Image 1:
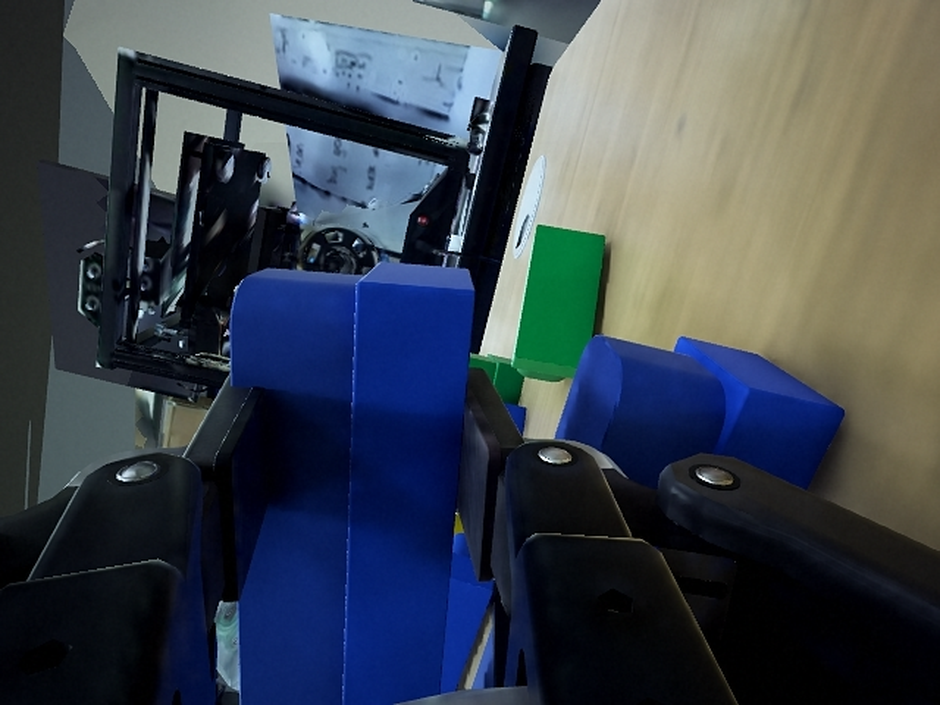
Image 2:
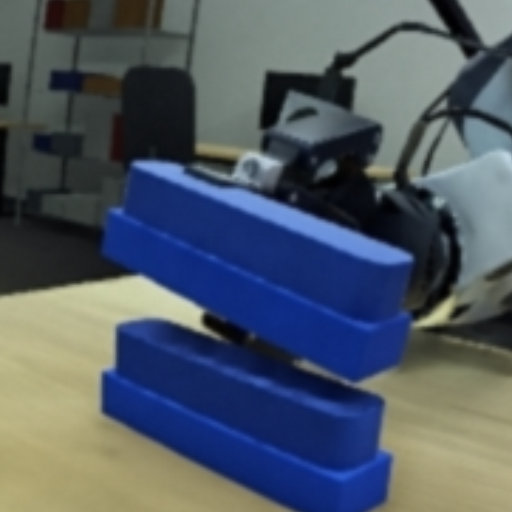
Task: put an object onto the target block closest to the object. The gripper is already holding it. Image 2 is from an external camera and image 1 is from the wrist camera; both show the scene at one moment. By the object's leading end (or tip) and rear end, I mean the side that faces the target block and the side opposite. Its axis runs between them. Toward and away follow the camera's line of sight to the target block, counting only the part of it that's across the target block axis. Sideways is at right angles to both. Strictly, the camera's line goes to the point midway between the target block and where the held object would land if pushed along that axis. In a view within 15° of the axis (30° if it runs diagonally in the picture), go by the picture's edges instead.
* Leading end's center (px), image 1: (446, 570)
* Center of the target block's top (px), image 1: (522, 591)
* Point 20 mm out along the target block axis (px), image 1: (437, 576)
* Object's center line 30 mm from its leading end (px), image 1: (305, 563)
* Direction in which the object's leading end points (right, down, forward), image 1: [1.00, 0.07, 0.06]
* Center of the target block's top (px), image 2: (236, 359)
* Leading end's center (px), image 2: (237, 305)
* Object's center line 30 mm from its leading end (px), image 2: (253, 230)
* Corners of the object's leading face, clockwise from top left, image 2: (99, 253), (154, 247), (400, 364), (354, 384)
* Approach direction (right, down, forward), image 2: [-0.13, 0.98, 0.18]
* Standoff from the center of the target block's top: 19.2 mm
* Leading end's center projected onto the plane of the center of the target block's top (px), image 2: (233, 354)
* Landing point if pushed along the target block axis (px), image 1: (531, 585)

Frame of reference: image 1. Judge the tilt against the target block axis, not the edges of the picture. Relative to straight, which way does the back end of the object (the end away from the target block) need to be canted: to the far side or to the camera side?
Camera side

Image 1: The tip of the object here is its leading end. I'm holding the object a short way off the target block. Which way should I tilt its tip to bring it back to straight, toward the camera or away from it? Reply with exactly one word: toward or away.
away

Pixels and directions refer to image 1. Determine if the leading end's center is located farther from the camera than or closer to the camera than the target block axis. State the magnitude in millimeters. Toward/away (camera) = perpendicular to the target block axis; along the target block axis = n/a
Closer, 6.5 mm

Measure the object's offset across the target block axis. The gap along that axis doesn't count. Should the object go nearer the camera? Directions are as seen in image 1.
No

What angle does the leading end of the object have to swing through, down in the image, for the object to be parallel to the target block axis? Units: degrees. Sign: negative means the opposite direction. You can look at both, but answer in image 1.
7

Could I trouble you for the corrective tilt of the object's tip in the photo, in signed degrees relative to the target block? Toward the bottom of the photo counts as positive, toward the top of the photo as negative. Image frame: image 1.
+7°

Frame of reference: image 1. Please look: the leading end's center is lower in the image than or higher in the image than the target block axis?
Higher

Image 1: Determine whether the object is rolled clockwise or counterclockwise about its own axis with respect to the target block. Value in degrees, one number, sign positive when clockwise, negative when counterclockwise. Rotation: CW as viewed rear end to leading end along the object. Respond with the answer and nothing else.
-4

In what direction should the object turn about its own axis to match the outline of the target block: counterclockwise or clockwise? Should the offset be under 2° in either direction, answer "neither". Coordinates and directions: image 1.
Clockwise

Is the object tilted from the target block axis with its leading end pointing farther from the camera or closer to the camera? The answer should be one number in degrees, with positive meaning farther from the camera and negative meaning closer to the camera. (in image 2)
6

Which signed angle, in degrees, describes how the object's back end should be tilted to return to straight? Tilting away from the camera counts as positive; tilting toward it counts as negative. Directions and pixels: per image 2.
+6°
